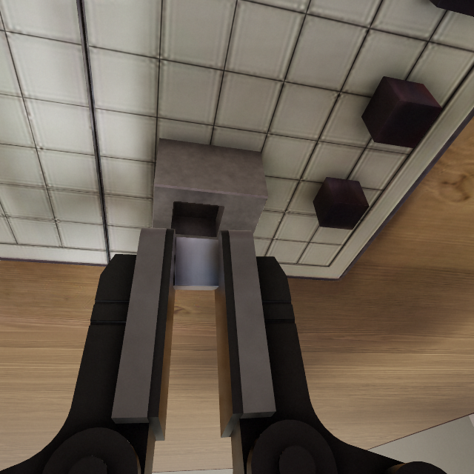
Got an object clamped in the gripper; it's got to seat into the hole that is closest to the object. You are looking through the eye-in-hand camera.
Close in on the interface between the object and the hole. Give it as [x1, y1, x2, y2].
[110, 170, 260, 320]
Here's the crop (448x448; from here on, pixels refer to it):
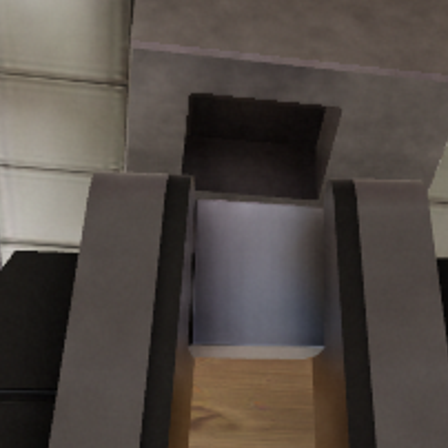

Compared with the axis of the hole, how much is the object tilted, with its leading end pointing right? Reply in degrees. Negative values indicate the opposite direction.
0

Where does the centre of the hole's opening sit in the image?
(258, 149)

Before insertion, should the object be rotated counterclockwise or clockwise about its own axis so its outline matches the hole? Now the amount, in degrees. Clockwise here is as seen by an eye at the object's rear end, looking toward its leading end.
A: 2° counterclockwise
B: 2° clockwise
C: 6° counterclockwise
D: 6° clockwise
C

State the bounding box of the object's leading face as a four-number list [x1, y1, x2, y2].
[174, 198, 342, 234]

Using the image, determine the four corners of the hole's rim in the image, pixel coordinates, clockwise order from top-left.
(189, 91), (343, 107), (318, 200), (179, 189)

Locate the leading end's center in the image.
(255, 217)

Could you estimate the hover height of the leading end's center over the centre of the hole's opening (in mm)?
7 mm

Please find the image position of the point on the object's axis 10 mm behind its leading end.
(252, 344)

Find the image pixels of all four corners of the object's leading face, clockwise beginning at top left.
(196, 198), (342, 207), (304, 234), (174, 227)

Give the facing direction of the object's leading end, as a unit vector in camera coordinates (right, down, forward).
[-0.01, -0.97, 0.23]

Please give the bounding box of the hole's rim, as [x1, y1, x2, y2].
[179, 91, 343, 200]

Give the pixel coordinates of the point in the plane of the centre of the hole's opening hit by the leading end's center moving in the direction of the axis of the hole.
(255, 149)

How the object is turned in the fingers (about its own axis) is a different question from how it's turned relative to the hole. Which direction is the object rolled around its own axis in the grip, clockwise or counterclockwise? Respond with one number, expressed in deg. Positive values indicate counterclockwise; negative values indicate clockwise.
-11

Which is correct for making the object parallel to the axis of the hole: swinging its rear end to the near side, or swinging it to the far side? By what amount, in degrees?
near side, 26°

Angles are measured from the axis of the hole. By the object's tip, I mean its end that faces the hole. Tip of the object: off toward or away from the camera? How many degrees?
Toward, 26°
